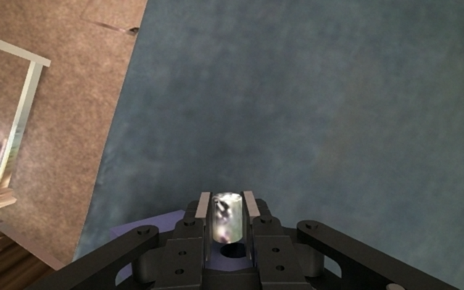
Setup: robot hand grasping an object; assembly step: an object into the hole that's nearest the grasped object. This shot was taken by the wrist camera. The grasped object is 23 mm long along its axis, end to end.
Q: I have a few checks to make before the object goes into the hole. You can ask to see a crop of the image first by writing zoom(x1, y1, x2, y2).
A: zoom(170, 170, 280, 280)
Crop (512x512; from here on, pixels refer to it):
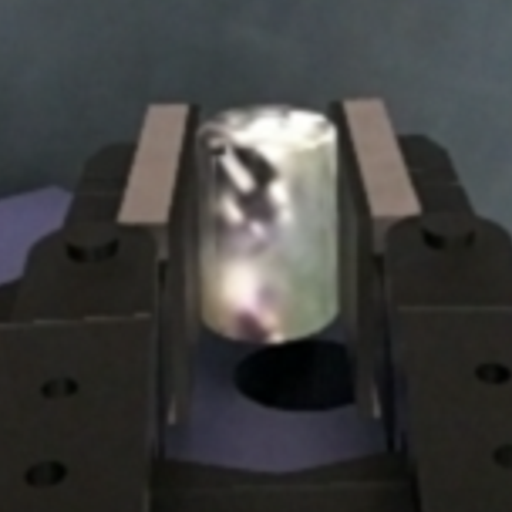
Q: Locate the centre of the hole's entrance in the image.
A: [308, 373]
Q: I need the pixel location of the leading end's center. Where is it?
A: [269, 308]
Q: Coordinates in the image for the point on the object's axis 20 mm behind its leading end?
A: [267, 150]
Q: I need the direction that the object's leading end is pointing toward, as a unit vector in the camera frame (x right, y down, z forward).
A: [0.01, 0.99, 0.13]
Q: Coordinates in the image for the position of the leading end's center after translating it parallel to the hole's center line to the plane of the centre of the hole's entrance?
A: [270, 374]
